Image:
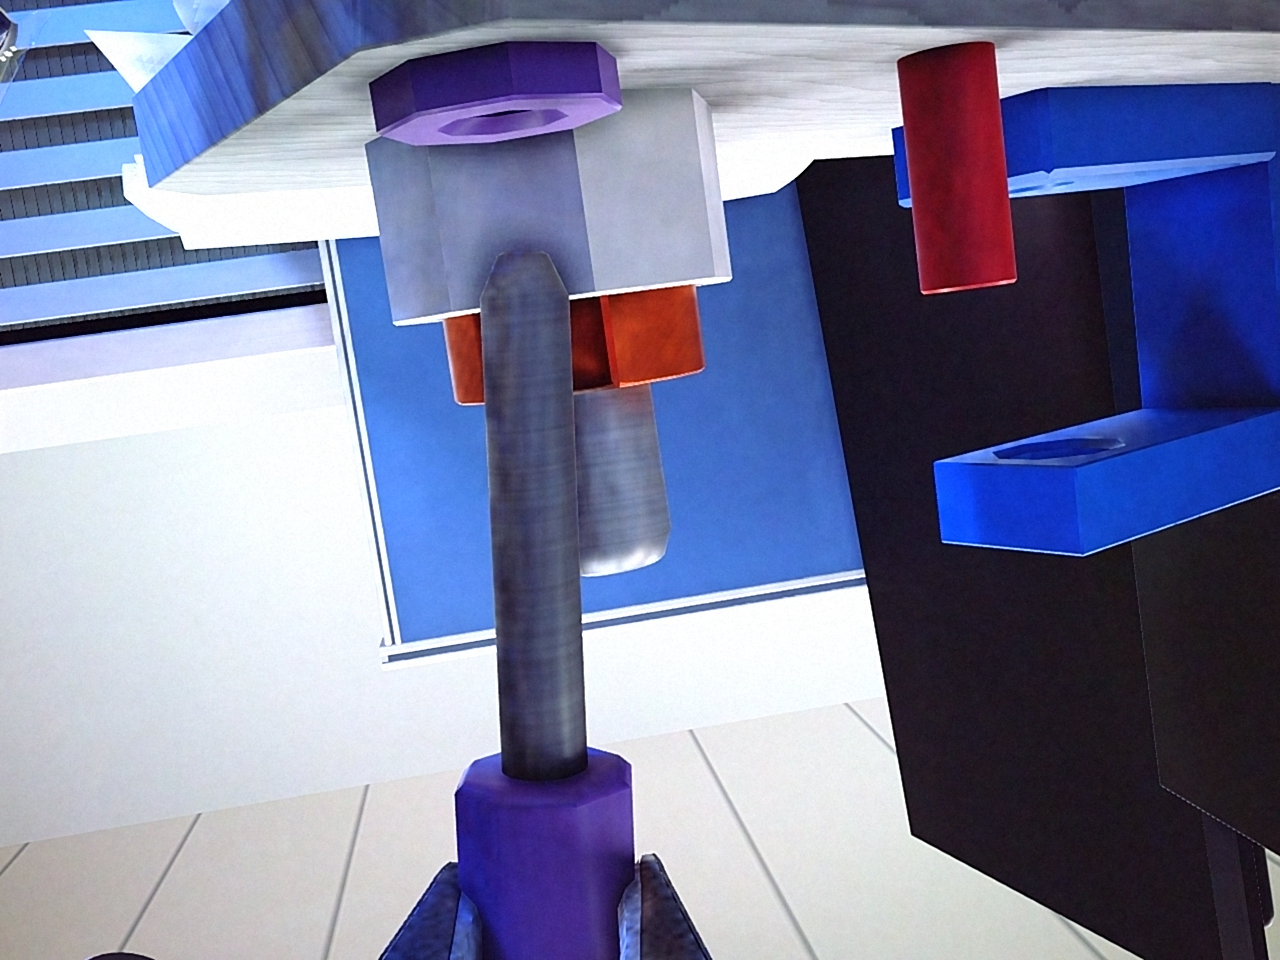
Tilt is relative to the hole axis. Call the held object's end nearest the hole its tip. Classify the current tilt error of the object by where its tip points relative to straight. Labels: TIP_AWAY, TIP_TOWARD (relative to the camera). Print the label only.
TIP_AWAY
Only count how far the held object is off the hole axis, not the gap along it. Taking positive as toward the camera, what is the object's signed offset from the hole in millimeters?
+2 mm
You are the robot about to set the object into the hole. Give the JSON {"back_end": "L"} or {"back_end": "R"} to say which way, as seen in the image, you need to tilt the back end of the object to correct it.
{"back_end": "R"}
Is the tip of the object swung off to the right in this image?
Yes.
